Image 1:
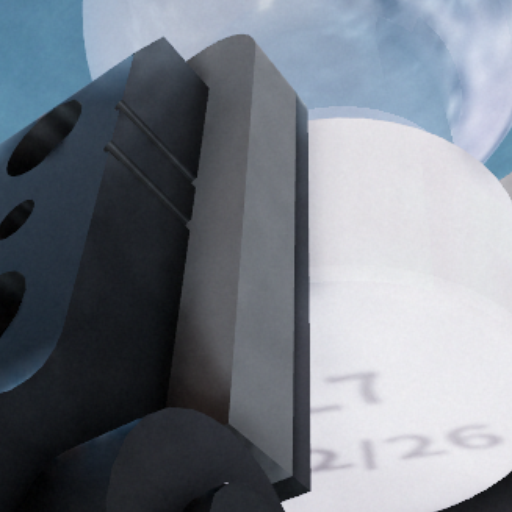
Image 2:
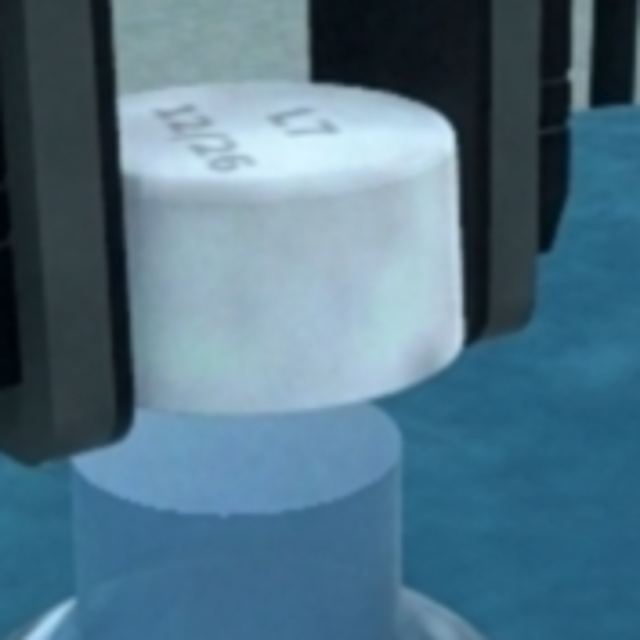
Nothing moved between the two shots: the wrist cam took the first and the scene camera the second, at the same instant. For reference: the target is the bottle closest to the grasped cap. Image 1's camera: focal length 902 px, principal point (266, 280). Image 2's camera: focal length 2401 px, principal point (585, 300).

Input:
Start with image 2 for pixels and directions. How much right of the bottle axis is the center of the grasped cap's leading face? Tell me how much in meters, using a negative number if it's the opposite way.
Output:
0.0018

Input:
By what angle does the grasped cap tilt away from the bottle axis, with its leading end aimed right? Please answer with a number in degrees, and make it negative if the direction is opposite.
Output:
2

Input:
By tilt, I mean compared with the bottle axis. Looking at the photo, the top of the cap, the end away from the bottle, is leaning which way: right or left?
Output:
left

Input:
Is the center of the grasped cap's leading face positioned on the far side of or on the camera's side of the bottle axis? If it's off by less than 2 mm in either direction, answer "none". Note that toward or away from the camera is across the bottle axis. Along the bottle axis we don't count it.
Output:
none

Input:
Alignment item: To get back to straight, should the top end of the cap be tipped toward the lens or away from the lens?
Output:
The top end should be tipped 3° toward the lens.
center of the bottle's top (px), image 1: (331, 222)
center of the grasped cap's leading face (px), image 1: (336, 266)
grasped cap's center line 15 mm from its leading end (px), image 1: (343, 401)
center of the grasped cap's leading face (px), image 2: (258, 343)
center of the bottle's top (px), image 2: (236, 441)
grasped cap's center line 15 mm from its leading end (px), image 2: (250, 157)
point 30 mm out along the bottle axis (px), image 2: (231, 76)
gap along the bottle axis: 0.0082 m
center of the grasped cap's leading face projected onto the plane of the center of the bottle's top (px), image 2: (259, 439)
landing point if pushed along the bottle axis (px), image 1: (328, 208)
